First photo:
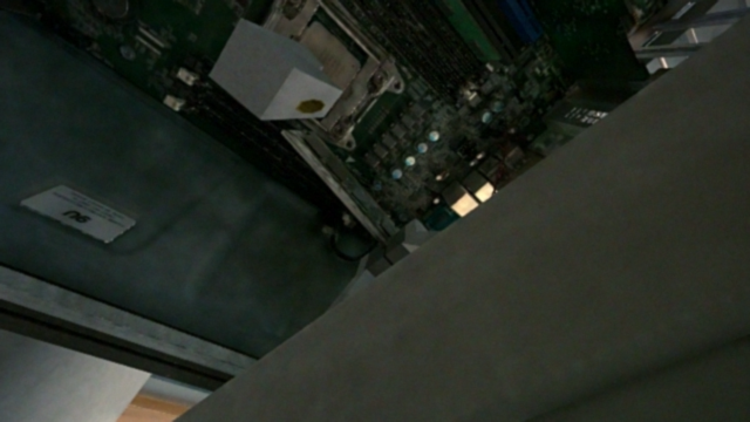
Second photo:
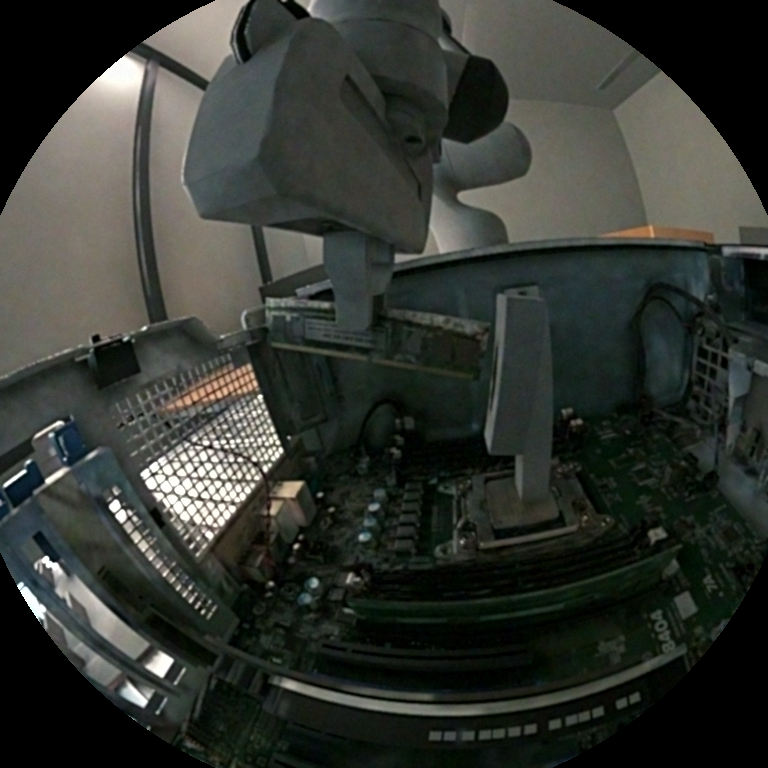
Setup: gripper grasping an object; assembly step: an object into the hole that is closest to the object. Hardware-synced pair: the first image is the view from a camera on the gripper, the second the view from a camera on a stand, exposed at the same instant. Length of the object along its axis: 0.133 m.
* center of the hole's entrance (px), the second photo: (494, 380)
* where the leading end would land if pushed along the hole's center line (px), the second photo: (492, 353)
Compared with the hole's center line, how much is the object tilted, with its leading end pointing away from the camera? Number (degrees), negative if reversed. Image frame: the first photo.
5
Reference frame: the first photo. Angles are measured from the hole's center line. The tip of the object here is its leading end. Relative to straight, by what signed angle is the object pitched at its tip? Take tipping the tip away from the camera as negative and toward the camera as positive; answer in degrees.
-5°
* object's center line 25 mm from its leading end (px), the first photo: (339, 176)
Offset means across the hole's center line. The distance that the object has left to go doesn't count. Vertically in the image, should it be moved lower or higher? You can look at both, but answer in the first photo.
Higher
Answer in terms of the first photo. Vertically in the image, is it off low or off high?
Low
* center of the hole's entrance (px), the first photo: (312, 106)
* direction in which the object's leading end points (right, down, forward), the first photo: [-0.66, -0.75, -0.12]
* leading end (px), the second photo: (484, 353)
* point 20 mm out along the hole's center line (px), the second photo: (454, 378)
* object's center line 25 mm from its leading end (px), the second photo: (437, 344)
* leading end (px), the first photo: (299, 132)
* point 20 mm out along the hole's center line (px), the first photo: (346, 137)
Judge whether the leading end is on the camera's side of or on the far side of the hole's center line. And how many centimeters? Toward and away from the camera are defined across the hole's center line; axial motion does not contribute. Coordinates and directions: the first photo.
0.8 cm to the camera's side
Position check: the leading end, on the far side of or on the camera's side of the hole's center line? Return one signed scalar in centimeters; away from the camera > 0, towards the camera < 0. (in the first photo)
-0.8
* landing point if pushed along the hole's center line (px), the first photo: (291, 125)
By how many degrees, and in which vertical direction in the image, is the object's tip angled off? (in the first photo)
8° up
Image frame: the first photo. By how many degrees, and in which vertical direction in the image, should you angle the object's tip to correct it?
8° down
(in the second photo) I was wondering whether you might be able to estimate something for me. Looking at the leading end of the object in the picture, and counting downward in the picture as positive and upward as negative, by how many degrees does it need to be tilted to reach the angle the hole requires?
-8°
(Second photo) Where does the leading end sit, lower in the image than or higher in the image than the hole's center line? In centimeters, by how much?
1.3 cm higher
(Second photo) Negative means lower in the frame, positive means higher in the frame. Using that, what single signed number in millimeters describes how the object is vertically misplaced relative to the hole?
+13 mm
